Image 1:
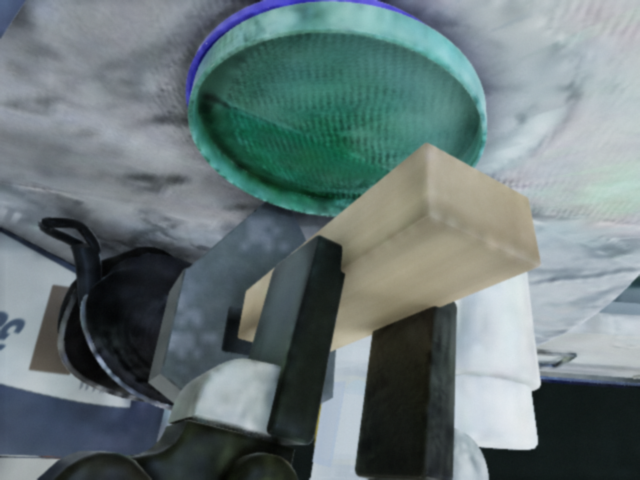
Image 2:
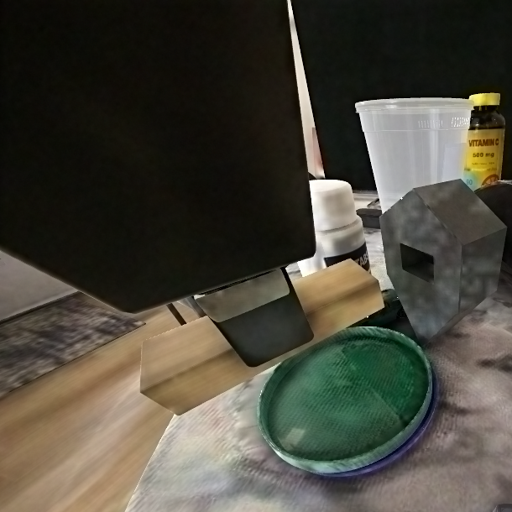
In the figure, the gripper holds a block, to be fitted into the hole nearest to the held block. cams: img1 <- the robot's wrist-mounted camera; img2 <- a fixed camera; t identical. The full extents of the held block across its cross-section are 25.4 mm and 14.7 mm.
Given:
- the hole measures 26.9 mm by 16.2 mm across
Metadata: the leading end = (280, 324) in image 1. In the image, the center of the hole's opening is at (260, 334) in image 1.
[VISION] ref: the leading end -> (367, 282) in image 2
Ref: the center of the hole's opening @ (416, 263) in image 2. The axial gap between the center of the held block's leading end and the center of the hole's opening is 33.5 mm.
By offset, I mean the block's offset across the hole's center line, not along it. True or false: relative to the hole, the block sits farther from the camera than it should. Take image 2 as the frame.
False
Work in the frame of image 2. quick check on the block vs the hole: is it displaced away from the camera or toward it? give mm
toward the camera, 6.3 mm
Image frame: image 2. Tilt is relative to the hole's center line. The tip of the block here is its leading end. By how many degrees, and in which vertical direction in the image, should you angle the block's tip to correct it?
2.2° down
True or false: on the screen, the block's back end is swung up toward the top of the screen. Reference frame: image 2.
False
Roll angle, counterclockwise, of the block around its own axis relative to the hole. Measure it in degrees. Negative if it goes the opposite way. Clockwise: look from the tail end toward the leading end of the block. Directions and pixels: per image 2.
-3.0
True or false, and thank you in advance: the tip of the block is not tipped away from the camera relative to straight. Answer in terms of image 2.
True
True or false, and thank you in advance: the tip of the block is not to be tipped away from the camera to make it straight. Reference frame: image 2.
False
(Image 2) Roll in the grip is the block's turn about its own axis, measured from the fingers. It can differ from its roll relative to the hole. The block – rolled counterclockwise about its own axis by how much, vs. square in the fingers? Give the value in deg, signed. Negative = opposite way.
5.0
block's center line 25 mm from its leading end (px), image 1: (324, 299)
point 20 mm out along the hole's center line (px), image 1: (281, 324)
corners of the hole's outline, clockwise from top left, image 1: (229, 305), (296, 319), (292, 362), (221, 350)
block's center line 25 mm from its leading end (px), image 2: (314, 306)
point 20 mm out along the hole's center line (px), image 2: (386, 275)
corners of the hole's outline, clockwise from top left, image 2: (399, 242), (433, 256), (433, 285), (402, 269)
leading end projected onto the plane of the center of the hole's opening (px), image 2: (422, 259)
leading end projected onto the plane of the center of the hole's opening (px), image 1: (246, 342)
